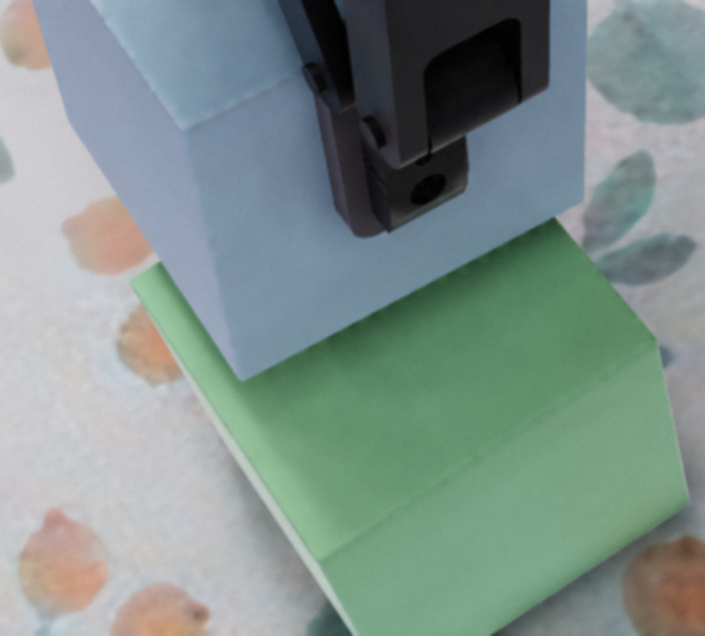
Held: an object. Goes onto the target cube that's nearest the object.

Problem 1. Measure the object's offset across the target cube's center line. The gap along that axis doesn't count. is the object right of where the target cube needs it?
no

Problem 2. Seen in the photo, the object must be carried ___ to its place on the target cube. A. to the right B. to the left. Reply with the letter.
A

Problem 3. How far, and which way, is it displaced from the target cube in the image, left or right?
0.8 mm left

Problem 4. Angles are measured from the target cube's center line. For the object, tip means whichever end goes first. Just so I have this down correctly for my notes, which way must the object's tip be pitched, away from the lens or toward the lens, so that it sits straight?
Away

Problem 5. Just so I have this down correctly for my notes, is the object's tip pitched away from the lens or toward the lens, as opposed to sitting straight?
Toward

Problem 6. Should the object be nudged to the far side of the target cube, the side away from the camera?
No

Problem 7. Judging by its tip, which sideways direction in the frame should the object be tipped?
Right

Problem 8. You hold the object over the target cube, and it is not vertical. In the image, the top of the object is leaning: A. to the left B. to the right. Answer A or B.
B
